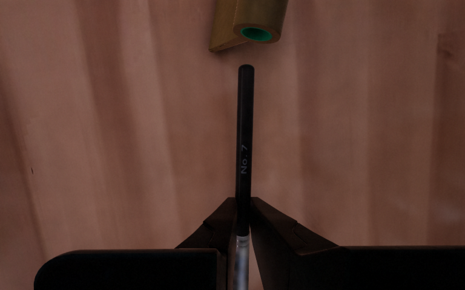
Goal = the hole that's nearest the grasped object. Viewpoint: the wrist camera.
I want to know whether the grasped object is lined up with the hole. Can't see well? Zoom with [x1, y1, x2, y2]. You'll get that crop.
[200, 0, 350, 150]
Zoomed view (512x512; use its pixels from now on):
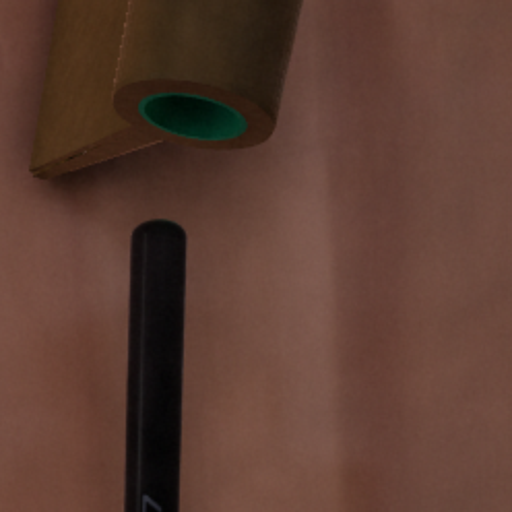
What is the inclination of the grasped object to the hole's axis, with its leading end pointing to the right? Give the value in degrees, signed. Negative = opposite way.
-10
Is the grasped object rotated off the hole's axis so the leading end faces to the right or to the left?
Left
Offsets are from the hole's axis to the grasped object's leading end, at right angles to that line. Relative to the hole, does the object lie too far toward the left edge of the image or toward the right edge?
It lies too far toward the left edge.
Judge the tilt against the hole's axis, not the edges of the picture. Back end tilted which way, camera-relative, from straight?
Away from the camera.
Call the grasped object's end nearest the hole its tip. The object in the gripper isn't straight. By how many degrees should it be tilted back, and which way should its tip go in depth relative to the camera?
4°, tip away from the camera
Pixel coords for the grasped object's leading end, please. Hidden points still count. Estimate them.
[159, 219]
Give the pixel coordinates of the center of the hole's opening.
[192, 118]
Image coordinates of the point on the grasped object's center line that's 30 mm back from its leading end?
[152, 455]
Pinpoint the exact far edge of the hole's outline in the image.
[188, 135]
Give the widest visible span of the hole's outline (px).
98 px
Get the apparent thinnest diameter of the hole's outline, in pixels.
38 px
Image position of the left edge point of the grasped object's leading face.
[131, 219]
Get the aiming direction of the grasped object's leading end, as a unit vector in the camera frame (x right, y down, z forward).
[0.01, -0.98, -0.22]
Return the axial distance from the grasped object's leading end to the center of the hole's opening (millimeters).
12.3 mm
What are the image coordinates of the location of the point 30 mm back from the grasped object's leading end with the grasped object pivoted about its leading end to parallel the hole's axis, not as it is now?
[112, 453]
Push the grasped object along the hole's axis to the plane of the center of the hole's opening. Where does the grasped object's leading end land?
[179, 116]
